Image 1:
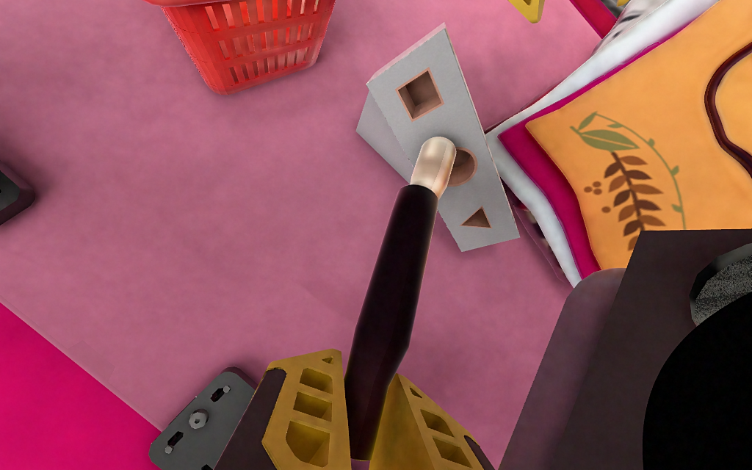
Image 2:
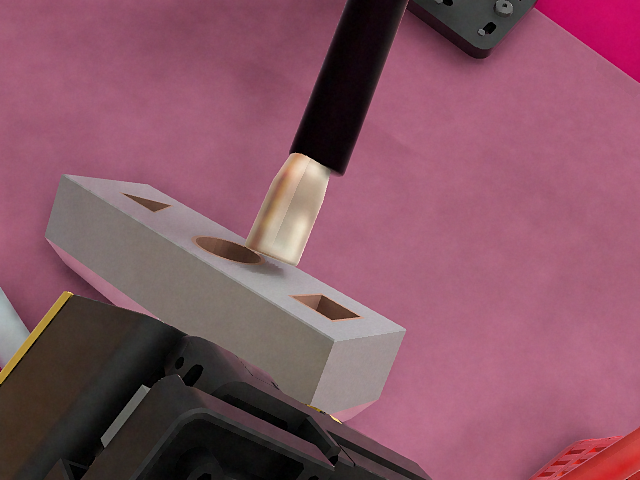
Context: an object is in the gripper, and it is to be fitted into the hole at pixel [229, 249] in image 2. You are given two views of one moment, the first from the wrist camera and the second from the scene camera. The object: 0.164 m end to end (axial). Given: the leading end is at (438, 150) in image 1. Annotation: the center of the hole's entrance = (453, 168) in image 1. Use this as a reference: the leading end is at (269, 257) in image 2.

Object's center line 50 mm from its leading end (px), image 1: (424, 206)
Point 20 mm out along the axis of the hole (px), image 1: (454, 183)
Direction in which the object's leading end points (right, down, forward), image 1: [0.29, -0.81, 0.51]
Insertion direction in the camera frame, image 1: [0.18, -0.69, 0.70]
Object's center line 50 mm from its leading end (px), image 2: (313, 143)
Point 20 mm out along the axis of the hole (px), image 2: (243, 205)
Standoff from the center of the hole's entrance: 0.49 cm
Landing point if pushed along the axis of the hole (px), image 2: (266, 268)
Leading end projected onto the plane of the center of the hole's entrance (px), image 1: (438, 147)

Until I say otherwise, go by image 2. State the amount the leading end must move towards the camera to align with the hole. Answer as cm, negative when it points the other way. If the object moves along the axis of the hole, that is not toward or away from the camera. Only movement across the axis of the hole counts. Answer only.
-0.97

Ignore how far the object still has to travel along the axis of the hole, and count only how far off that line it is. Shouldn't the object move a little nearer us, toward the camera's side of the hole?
No

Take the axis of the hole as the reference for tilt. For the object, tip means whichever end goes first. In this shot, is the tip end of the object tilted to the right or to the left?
It's tilted to the left.

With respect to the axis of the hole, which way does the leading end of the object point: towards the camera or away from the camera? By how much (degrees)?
Towards, 14 degrees

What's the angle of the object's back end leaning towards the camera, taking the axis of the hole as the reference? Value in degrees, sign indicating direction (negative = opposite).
-14
